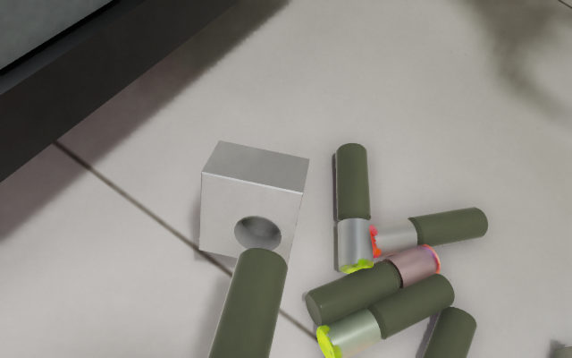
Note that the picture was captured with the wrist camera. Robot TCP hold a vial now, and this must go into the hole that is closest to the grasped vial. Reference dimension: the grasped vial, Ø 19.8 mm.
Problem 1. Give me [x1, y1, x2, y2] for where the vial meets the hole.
[120, 88, 390, 358]
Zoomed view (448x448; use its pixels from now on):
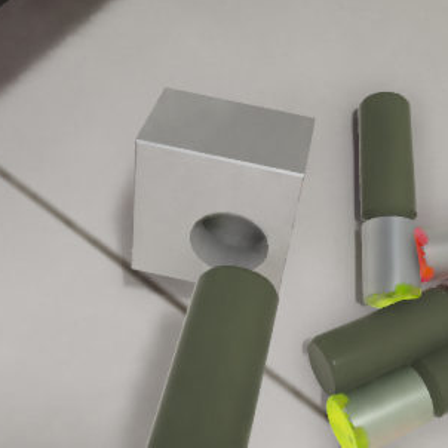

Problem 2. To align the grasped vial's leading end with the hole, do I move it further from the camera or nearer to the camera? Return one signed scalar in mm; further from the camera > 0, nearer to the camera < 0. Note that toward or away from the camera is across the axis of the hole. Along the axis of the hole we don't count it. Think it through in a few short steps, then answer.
Leading end at (239, 285), hole at (228, 243)
Gap along the axis ≈ 23.1 mm
Pushed straight in, it lands at (256, 222)
Its miss has a component of 28.1 px nearer to the camera
Scale that way ≈ 2.8 px/mm
Offset = 28.1 / 2.8 = 10.0 mm
Answer: 10.0

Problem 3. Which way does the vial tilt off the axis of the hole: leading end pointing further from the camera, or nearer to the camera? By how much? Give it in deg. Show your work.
If it were straight, the vial would be seen about 47° from end-on
It's seen about 62° from end-on
Its back end leans 62 - 47 = 15° further from the camera, so its leading end points nearer to the camera
Answer: Nearer, 15°

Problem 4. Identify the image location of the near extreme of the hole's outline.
(236, 214)

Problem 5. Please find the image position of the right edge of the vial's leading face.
(279, 296)

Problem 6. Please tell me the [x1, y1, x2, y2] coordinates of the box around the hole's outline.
[189, 212, 268, 272]

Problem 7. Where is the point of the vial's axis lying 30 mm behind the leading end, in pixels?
(206, 411)

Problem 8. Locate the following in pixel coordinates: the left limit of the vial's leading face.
(199, 274)

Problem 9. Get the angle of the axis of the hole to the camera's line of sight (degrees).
44°

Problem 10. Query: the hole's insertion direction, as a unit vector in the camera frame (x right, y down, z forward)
[0.15, -0.56, 0.82]
